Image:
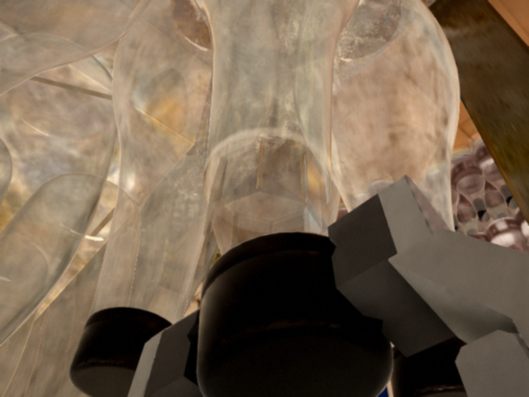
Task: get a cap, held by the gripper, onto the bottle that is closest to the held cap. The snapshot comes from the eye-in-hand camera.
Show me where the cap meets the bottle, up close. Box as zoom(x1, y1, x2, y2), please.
zoom(150, 97, 450, 397)
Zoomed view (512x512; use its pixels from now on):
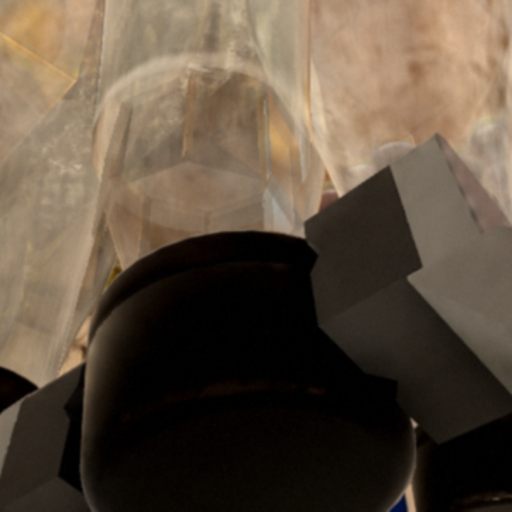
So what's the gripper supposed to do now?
Swing the cap's rear end 5° left and 5° to the far side, pivoting on its leading end. Move the cap 4.1 mm left and 2.5 mm to the near side. Then push it straight on.
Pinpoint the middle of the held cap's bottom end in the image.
(232, 333)
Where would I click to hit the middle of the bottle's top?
(197, 231)
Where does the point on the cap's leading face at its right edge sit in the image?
(374, 327)
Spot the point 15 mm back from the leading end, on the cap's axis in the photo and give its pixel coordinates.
(248, 464)
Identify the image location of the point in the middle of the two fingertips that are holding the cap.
(239, 316)
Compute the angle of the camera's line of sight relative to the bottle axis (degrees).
48°
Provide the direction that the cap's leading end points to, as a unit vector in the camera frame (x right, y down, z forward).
[-0.06, -0.62, 0.78]
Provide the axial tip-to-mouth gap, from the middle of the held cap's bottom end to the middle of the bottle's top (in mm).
12.0 mm
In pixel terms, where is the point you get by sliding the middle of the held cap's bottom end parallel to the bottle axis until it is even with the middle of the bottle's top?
(232, 247)
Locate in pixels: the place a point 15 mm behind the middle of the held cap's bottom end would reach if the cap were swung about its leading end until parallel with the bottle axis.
(232, 472)
